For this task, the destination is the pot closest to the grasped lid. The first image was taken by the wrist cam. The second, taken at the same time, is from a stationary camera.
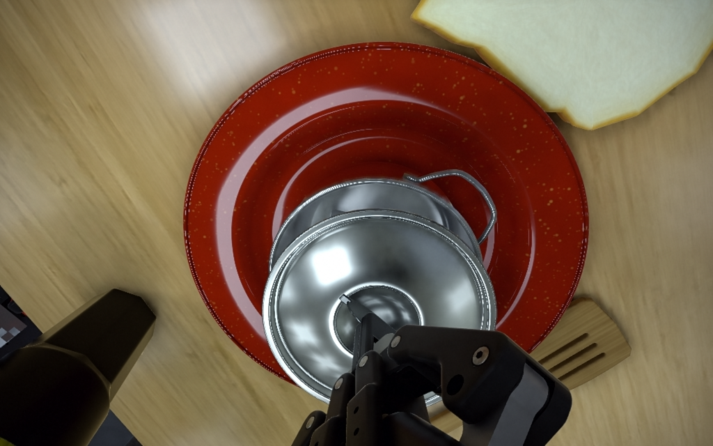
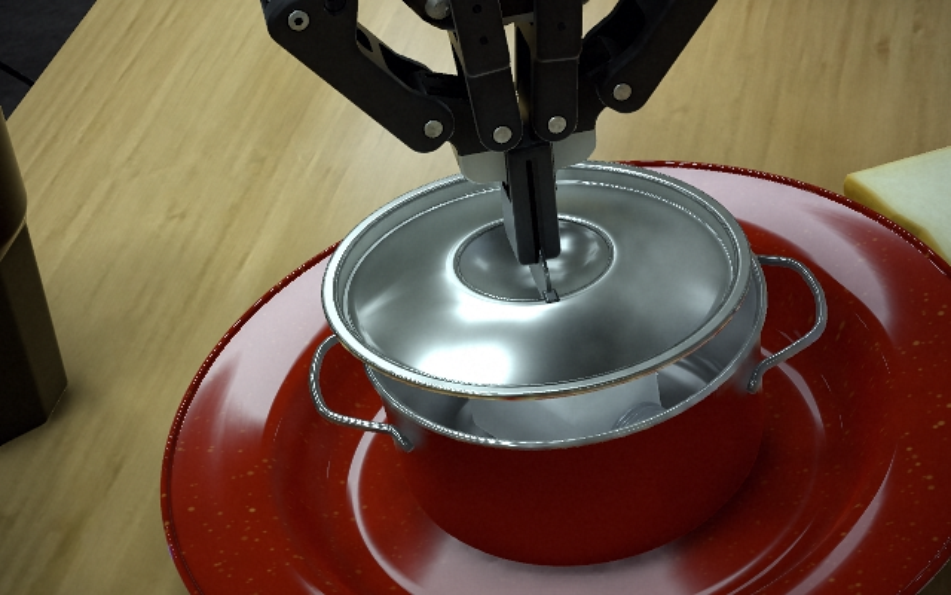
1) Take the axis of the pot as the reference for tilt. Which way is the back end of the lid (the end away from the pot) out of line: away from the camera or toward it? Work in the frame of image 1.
Toward it
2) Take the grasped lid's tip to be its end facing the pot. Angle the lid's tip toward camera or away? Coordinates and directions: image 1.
toward
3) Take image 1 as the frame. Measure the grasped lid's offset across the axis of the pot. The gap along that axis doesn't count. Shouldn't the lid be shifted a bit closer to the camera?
Yes
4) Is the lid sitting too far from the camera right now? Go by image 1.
Yes
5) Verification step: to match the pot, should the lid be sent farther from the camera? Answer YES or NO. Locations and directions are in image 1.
NO
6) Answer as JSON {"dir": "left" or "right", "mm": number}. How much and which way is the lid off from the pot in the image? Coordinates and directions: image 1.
{"dir": "right", "mm": 2}
